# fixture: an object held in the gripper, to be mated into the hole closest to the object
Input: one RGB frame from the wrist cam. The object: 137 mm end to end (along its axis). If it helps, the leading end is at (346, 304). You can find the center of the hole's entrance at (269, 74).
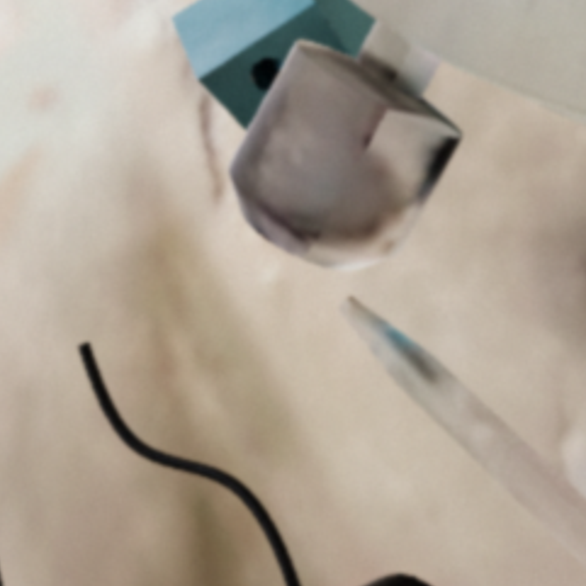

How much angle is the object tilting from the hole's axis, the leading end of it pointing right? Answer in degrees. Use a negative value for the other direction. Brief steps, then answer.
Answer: Leading end at (346, 304)
50 mm back along its center line: (527, 475)
If it were straight, that would be at (446, 509)
The difference has a component of 88.9 px right
At about 6.07 px/mm, that's 88.9 / 6.07 = 14.6 mm
Its rear end leans asin(14.6 / 50) = 17° that way, so its leading end points left
Final answer: -17
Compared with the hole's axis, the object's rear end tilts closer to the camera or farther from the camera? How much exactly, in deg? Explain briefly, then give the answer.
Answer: If it were straight, the object would be seen about 47° from end-on
It's seen about 62° from end-on
Its rear end leans 62 - 47 = 15° farther from the camera, so its leading end points closer to the camera
Final answer: Farther, 15°
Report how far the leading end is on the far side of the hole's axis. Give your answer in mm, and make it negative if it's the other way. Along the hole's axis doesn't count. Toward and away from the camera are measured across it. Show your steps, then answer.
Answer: Leading end at (346, 304), hole at (269, 74)
Gap along the axis ≈ 80.7 mm
Pushed straight in, it lands at (249, 105)
Its miss has a component of 21.2 px farther from the camera
Scale that way ≈ 3.48 px/mm
Offset = 21.2 / 3.48 = 6.1 mm
Final answer: 6.1
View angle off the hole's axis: 30°
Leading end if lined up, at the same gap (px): (374, 266)
